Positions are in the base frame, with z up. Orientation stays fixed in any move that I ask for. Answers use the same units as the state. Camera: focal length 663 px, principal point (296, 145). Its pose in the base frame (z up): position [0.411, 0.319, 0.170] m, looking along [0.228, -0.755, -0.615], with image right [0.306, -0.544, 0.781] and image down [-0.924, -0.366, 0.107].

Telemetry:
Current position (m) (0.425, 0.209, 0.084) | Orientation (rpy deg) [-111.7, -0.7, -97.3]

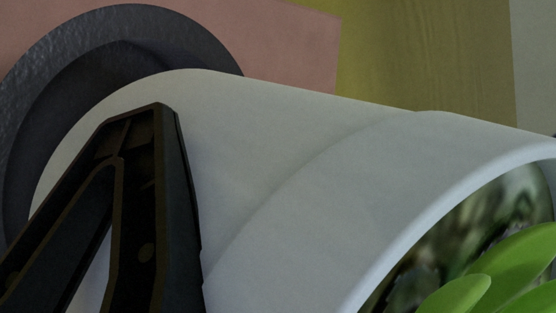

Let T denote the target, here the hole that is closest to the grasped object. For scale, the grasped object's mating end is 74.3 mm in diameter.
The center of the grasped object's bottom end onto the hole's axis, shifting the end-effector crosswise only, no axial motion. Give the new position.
(0.429, 0.209, 0.084)
